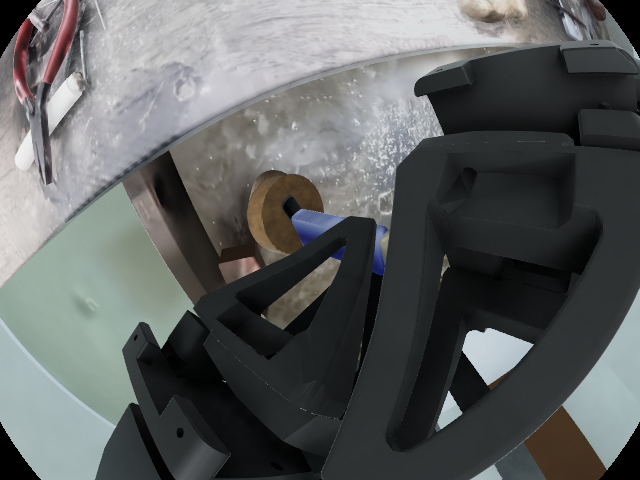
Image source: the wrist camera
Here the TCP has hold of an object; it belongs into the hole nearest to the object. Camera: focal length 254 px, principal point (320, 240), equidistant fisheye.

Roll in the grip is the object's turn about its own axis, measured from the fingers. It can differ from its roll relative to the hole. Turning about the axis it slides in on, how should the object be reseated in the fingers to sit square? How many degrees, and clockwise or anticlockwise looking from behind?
10 degrees anticlockwise
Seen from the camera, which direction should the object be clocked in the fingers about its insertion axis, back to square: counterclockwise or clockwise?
counterclockwise
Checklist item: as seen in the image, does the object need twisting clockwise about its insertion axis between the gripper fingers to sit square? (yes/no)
No
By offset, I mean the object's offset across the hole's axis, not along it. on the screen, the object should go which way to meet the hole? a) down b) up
b
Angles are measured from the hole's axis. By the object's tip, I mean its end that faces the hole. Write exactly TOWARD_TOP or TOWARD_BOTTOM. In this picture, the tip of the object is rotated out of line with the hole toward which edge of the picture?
TOWARD_TOP
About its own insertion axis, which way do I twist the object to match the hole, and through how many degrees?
Counterclockwise, through 8 degrees.
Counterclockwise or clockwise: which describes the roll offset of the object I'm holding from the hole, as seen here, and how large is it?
Clockwise, 8°.
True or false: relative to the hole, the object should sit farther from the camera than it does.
True
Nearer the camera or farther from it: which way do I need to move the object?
Farther from it.
